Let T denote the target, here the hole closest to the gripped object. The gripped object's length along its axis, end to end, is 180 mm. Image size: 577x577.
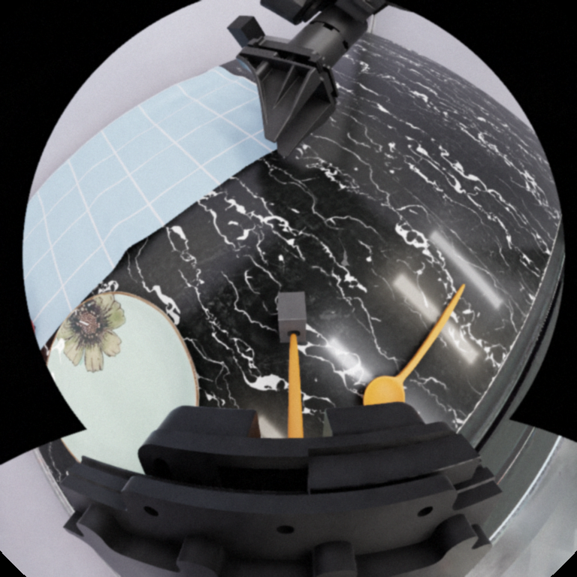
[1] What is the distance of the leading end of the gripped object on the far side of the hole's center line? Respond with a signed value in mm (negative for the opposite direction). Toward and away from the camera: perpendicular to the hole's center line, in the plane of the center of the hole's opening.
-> -1.5
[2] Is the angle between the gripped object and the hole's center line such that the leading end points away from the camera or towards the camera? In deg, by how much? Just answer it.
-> 3 degrees towards
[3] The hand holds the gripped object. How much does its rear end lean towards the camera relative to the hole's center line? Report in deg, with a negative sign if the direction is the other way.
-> -3
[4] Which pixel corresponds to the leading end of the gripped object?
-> (293, 333)
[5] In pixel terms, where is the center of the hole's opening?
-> (293, 333)
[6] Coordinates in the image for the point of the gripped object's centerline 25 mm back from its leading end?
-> (294, 365)
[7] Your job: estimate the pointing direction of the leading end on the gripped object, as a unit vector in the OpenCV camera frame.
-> [-0.01, -0.79, 0.62]
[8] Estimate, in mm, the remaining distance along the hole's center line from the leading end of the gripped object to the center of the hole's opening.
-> 0.9 mm
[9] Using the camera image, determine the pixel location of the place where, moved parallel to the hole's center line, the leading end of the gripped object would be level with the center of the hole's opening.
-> (293, 332)
